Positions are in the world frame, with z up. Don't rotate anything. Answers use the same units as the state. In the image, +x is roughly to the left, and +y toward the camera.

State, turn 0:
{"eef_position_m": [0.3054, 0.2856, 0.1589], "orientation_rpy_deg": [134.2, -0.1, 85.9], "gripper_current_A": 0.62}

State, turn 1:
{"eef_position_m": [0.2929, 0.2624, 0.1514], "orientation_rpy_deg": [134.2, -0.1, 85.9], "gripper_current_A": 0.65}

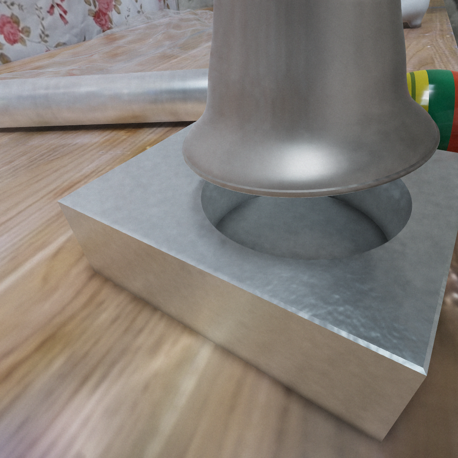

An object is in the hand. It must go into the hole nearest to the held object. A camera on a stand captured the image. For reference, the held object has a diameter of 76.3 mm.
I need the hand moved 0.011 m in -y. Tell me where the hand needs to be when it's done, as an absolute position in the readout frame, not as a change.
[0.2929, 0.2514, 0.1514]
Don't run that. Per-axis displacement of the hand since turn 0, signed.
[-0.0125, -0.0232, -0.0075]
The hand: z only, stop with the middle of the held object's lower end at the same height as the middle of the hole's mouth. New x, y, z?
[0.2929, 0.2624, 0.1272]
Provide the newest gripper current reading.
0.65 A
